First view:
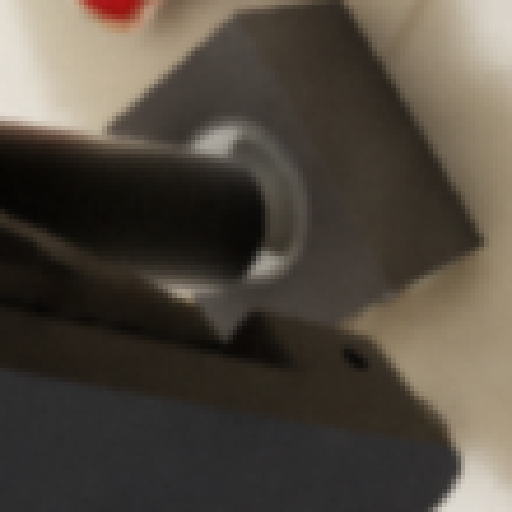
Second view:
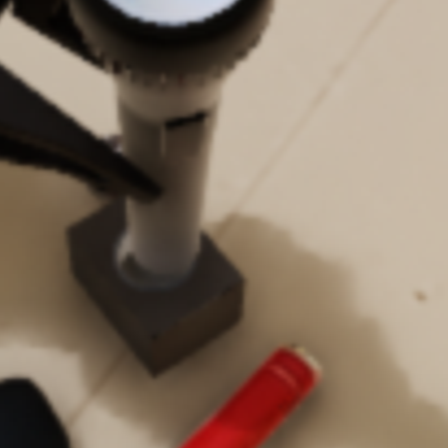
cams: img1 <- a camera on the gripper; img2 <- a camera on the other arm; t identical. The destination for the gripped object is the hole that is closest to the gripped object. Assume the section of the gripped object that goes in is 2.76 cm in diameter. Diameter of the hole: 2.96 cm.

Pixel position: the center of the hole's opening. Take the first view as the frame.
[237, 202]
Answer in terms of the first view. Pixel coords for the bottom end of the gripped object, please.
[210, 223]
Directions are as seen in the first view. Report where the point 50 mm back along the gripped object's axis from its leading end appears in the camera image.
[35, 206]
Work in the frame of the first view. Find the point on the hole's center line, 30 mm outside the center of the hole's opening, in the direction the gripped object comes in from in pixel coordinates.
[139, 235]
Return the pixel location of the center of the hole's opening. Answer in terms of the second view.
[155, 254]
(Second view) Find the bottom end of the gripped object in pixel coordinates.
[164, 241]
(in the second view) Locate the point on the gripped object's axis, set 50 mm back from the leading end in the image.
[165, 206]
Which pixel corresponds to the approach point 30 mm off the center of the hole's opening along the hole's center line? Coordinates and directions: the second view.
[154, 216]
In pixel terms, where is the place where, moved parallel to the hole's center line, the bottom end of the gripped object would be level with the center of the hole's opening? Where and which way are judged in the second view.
[164, 246]
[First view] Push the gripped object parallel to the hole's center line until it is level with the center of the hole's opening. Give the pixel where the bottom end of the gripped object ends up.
[222, 219]
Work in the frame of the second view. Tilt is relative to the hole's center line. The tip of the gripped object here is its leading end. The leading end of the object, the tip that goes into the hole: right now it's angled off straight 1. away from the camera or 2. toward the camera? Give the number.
1
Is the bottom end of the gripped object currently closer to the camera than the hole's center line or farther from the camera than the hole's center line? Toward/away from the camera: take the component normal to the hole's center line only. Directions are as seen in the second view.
Farther
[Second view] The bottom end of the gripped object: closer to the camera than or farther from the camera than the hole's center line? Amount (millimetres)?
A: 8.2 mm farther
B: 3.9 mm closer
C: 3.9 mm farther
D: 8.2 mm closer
C
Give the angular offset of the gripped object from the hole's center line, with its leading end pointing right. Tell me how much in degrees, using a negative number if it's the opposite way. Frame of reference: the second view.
-0.2
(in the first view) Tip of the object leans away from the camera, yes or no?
Yes
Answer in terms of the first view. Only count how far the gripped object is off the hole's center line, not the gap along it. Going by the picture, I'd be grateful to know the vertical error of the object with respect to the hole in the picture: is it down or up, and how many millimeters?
Down, 2.2 mm
